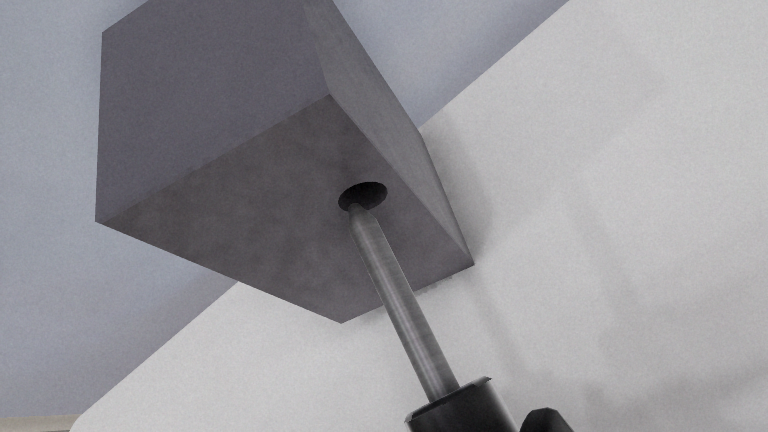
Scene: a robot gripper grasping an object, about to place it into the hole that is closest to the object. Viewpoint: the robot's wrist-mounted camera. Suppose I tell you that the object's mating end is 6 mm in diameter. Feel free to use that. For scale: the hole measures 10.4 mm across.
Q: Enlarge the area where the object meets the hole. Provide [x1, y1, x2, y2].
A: [280, 140, 480, 340]
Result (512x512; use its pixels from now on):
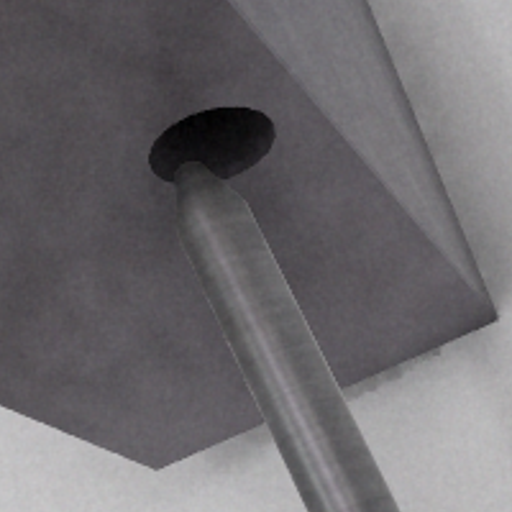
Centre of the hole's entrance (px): (212, 147)
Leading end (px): (186, 165)
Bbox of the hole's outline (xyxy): [148, 106, 275, 185]
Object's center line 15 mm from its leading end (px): (266, 332)
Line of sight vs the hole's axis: 57 deg
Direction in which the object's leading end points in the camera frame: [-0.42, -0.84, 0.34]
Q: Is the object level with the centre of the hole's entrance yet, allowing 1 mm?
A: Yes
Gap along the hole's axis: 1 mm
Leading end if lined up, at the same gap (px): (215, 155)
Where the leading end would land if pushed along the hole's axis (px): (184, 158)
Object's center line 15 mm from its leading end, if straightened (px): (234, 332)
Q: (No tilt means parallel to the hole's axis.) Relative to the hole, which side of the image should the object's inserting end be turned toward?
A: Right
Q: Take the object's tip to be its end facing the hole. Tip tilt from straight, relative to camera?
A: 10° toward the camera.
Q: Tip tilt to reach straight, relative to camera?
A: 10° away from the camera.
